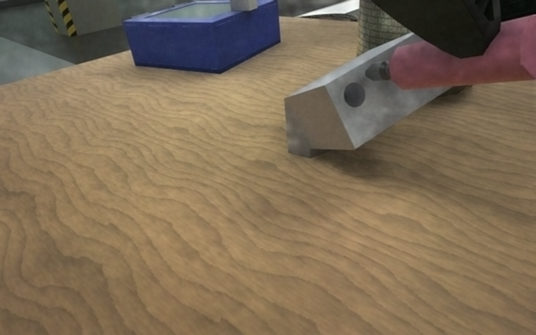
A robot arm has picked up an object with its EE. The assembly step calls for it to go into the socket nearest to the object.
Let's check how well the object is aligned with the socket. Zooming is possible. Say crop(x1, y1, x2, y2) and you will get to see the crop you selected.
crop(310, 20, 420, 130)
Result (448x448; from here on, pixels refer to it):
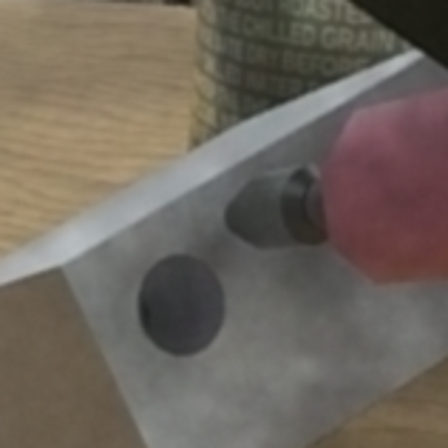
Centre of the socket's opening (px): (181, 305)
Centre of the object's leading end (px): (238, 216)
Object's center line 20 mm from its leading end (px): (411, 189)
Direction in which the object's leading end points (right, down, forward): [-0.35, -0.14, 0.93]
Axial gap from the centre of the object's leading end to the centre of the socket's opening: 1 mm
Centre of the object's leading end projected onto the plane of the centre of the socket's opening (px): (231, 218)
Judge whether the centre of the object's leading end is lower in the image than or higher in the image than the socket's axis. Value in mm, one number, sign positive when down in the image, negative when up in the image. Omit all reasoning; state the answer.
-6
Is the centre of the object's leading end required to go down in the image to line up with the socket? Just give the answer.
Yes
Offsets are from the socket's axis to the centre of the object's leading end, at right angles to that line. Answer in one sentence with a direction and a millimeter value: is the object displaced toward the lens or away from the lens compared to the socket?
It is displaced 6 mm away from the lens.
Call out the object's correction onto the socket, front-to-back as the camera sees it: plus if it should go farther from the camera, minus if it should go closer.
-6 mm
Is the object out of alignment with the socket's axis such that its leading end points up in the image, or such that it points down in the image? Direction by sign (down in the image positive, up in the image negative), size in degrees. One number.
-5
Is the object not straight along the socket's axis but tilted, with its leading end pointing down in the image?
No
